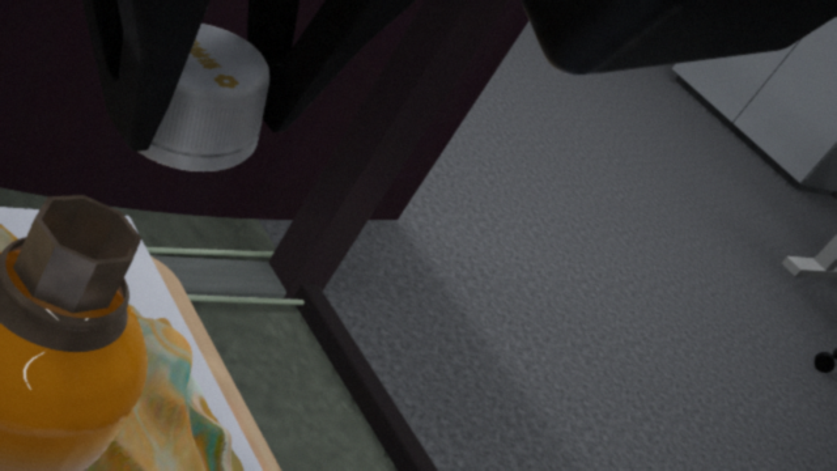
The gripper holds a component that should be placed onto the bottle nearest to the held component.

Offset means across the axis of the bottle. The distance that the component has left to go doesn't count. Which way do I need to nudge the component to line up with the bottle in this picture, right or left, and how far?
Left, 10 mm
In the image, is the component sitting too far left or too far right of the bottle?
Right
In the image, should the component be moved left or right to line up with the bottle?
Left
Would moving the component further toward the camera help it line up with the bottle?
No
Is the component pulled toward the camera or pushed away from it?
pulled
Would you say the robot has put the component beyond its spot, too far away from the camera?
No
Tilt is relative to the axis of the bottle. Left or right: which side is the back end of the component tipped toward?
Left
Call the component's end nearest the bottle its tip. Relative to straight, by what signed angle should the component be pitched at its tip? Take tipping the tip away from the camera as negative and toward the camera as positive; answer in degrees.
+8°
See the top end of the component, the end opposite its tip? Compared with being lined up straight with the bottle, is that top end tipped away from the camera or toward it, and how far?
Toward the camera, 8 degrees.
